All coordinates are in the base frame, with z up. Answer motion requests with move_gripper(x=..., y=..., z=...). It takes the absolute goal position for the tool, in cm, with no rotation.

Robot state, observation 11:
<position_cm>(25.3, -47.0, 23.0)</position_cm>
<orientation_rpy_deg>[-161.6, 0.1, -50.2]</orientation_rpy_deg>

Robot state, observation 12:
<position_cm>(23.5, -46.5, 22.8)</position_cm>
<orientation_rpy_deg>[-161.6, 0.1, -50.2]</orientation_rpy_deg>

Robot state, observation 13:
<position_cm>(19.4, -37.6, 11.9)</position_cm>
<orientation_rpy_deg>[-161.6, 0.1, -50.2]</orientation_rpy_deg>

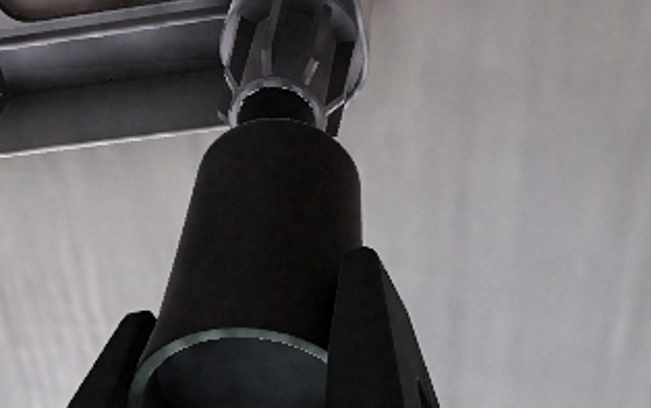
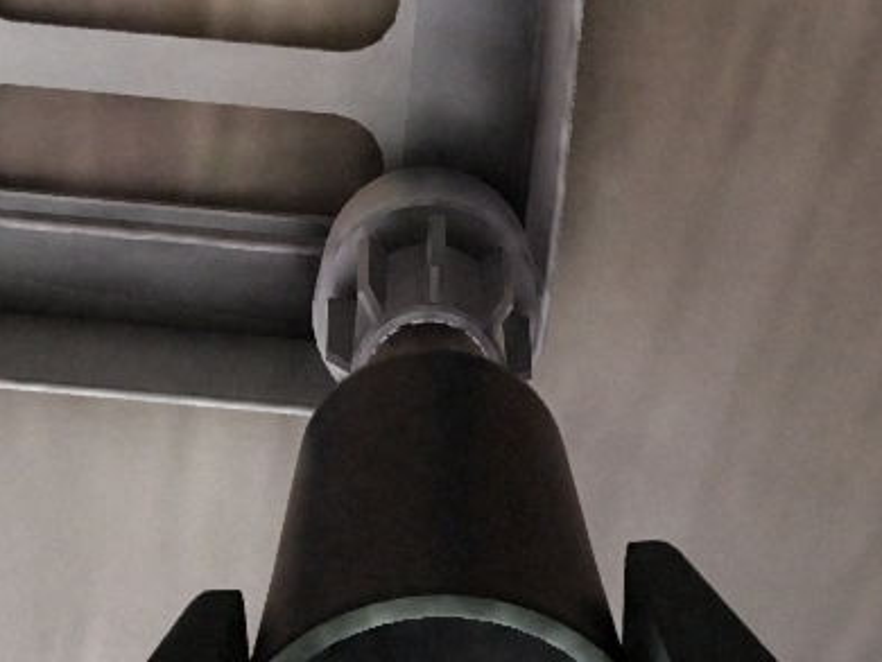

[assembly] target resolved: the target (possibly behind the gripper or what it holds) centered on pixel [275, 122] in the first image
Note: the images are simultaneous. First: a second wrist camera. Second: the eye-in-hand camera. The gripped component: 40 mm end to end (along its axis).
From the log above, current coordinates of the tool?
(19.4, -37.6, 11.9)

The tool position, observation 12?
(23.5, -46.5, 22.8)

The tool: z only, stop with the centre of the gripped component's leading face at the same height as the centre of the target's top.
move_gripper(x=19.4, y=-37.6, z=11.1)
